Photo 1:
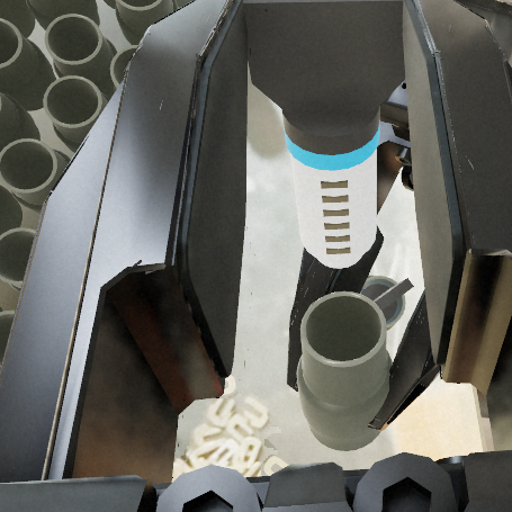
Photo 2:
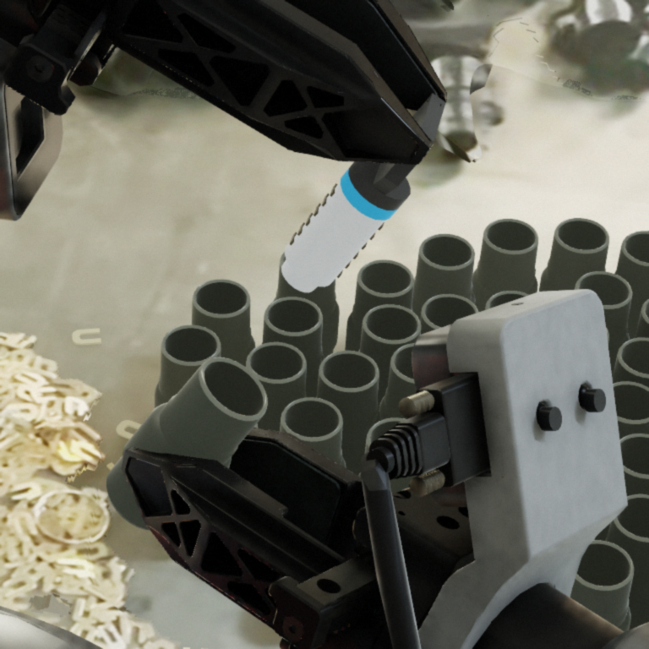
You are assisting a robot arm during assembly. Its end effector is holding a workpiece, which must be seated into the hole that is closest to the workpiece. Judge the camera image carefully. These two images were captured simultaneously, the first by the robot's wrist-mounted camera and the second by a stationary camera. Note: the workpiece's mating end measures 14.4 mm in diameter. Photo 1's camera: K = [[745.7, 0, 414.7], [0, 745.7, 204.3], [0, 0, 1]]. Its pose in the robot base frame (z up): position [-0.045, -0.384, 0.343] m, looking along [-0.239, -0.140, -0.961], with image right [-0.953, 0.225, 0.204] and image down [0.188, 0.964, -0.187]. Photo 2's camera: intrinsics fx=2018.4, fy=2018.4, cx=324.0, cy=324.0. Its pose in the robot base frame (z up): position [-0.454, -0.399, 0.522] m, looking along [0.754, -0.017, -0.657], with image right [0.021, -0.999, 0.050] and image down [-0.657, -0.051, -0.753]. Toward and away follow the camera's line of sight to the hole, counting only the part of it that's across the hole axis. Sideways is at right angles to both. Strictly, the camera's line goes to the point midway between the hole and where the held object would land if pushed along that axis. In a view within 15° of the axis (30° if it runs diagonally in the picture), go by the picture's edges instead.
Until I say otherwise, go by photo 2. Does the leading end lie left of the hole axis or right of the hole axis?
Left
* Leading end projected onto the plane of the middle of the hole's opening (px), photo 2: x=217, y=375
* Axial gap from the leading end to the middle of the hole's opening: 39.4 mm
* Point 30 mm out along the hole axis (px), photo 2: x=296, y=313
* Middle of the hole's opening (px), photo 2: x=235, y=387
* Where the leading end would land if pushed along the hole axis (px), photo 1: x=344, y=347
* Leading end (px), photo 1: x=339, y=247
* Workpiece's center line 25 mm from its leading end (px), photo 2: x=354, y=211
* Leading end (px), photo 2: x=298, y=277
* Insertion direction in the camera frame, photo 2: [-0.54, 0.64, 0.55]
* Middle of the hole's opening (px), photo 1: x=343, y=326
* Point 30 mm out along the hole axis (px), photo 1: x=339, y=252
